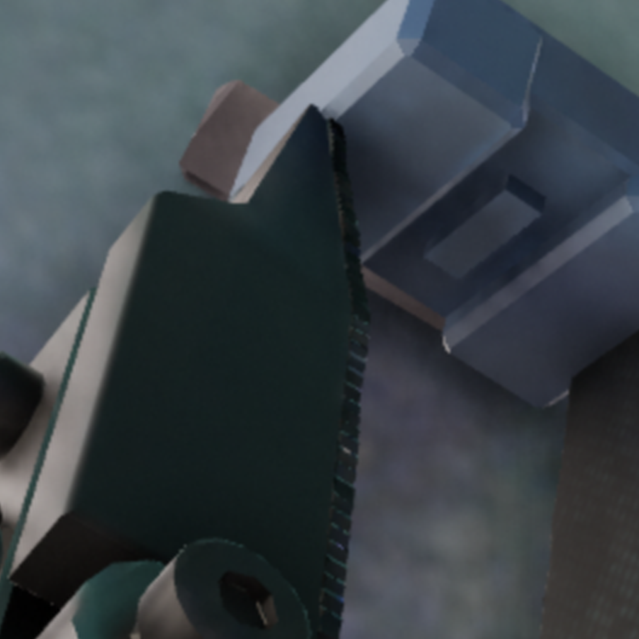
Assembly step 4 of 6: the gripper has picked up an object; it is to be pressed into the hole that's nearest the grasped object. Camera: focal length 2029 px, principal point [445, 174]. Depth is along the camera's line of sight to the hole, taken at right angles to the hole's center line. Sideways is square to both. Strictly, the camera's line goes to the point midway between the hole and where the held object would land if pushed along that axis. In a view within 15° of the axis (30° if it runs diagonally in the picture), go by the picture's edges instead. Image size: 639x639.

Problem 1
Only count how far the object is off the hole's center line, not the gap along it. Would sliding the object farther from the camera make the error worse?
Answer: No

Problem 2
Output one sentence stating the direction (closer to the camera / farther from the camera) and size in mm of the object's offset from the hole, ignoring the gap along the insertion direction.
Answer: The object is 3 mm closer to the camera.

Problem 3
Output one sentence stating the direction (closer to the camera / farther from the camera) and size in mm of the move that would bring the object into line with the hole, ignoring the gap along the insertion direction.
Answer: Move it 3 mm farther from the camera.

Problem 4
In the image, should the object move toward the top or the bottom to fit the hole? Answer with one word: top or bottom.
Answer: top

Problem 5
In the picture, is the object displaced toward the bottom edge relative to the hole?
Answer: Yes

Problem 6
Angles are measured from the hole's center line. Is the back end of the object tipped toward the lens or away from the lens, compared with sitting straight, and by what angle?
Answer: Away from the lens, 9°

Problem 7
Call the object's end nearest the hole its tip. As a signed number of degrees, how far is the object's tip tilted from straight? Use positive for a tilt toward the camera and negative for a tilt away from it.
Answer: +9°

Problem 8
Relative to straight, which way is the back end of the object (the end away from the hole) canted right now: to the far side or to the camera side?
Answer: Far side

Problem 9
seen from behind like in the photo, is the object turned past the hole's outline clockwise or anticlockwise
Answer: anticlockwise
